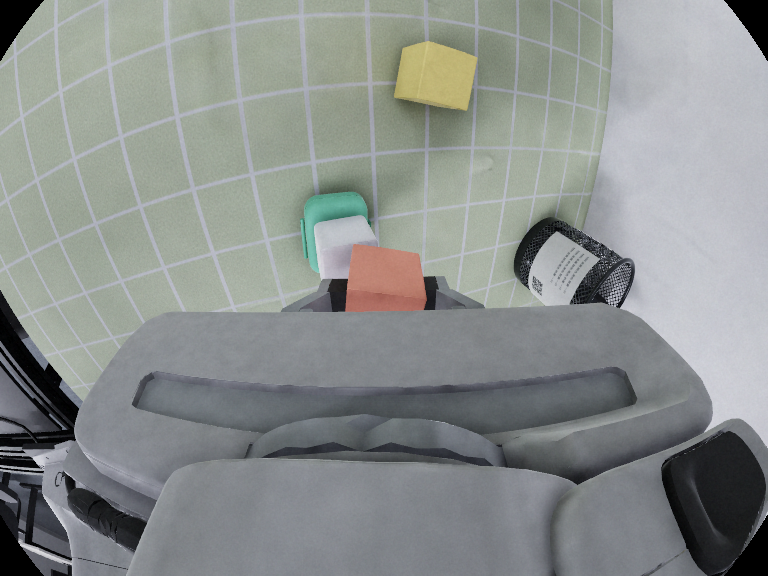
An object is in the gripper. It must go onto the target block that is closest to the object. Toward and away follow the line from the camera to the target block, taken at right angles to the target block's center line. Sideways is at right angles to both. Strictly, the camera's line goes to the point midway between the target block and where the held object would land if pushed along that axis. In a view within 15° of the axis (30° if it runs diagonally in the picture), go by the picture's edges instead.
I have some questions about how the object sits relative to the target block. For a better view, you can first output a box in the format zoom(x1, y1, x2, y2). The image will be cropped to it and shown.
zoom(320, 160, 480, 320)
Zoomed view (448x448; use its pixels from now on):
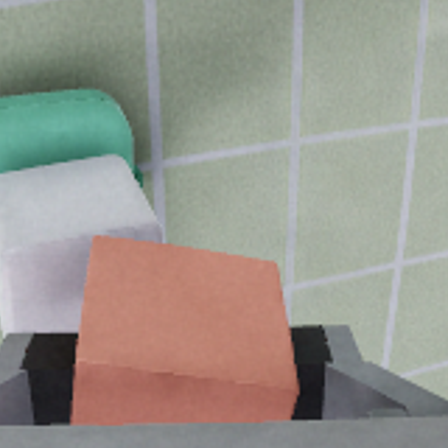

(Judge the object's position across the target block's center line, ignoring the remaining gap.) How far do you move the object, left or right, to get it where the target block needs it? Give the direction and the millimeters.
13 mm left

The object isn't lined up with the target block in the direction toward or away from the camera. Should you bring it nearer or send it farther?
Nearer

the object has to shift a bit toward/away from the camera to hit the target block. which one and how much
toward, 6 mm

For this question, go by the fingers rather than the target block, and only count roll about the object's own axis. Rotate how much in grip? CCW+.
+10°

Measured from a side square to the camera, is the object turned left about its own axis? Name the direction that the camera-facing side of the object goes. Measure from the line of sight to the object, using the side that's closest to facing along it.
No

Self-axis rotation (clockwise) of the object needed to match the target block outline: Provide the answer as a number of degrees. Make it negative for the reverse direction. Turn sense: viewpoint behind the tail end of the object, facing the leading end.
-8

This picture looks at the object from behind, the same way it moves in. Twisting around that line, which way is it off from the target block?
Clockwise.

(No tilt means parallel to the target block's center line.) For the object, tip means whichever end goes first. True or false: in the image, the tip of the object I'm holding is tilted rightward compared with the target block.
True

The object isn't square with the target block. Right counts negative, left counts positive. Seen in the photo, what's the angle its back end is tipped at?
21°
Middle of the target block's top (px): (86, 306)
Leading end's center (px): (173, 320)
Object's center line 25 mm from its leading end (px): (170, 411)
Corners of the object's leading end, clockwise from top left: (92, 234), (279, 258), (243, 395), (79, 376)
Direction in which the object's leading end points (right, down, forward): [0.02, -0.66, 0.75]
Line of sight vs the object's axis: 39°
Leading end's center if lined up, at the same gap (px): (100, 334)
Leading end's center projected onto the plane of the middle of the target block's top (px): (155, 292)
